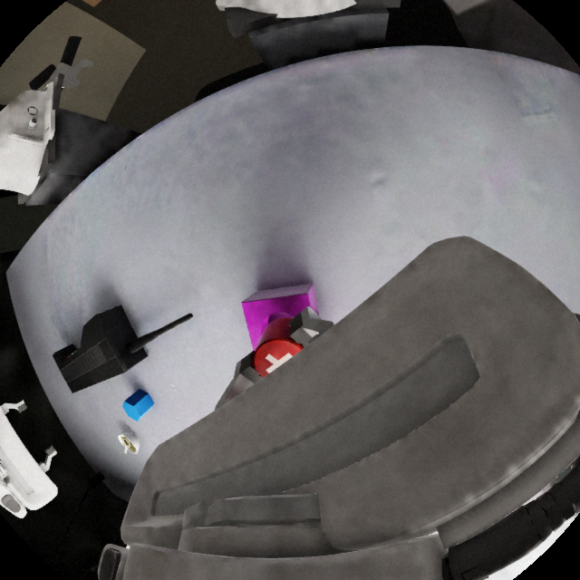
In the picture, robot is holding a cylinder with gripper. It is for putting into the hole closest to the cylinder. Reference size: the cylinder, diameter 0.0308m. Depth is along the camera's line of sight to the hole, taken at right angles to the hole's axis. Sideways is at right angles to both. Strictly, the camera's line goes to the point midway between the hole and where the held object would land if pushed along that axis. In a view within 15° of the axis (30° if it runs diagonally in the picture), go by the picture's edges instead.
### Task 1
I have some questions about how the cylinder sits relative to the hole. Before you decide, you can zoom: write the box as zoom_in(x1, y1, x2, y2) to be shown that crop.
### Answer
zoom_in(240, 250, 360, 370)
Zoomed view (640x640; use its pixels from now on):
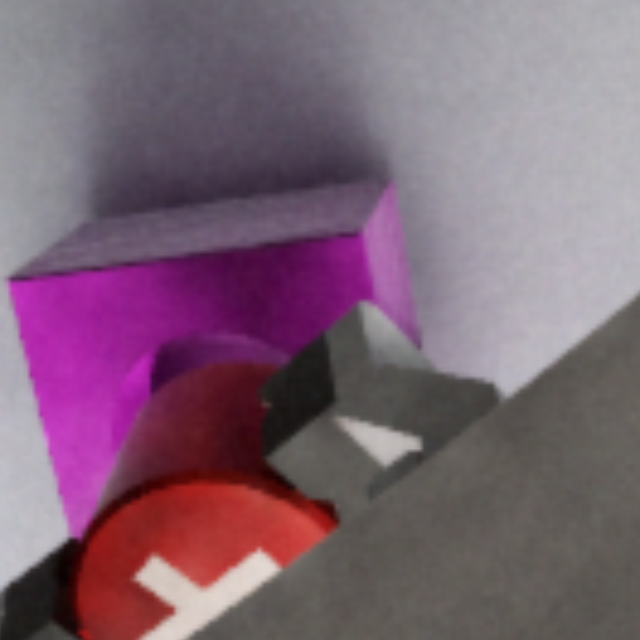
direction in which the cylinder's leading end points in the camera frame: [0.09, -0.26, 0.96]
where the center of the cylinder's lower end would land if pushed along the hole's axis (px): (268, 434)
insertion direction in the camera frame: [0.20, -0.23, 0.95]
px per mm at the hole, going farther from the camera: 6.7
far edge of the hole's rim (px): (174, 532)
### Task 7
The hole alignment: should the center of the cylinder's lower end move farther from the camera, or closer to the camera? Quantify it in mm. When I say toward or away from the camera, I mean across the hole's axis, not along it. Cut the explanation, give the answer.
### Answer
4 mm farther
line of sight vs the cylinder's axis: 27°
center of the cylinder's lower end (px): (246, 475)
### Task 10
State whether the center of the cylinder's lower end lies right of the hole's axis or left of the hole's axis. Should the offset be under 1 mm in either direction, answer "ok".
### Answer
right
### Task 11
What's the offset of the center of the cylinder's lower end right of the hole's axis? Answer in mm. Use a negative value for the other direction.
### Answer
+4
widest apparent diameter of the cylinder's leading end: 251 px
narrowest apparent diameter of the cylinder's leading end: 221 px
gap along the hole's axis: 13 mm
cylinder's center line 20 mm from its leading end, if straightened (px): (206, 549)
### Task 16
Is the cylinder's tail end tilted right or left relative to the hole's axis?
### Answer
right
